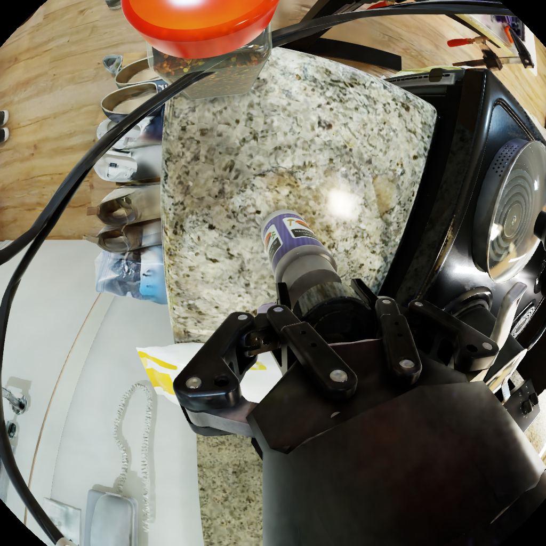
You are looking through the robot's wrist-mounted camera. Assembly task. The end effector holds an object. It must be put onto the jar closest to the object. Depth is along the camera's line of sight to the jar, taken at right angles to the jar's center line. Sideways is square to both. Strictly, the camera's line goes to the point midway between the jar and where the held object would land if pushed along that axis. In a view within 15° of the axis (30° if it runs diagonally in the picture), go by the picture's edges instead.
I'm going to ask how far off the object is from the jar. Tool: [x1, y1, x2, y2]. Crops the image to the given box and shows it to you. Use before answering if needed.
[250, 230, 400, 380]
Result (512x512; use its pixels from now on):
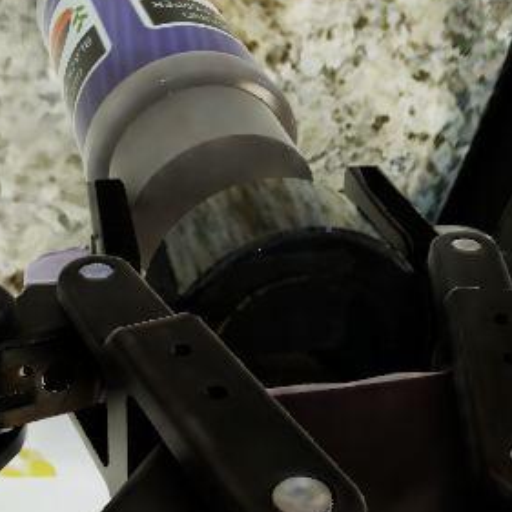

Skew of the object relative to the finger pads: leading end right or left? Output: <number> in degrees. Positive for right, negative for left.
-1

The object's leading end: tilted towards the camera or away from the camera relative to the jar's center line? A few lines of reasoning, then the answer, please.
If it were straight, the object would be seen about 49° from end-on
It's seen about 32° from end-on
Its back end leans 49 - 32 = 17° towards the camera, so its leading end points away from the camera
So: away
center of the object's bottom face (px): [267, 296]
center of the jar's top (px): [224, 218]
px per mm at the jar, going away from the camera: 3.7
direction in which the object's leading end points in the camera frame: [-0.04, -0.31, 0.95]
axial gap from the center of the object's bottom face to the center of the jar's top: 23.1 mm
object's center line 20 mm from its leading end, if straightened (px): [308, 380]
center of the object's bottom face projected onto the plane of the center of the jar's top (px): [227, 217]
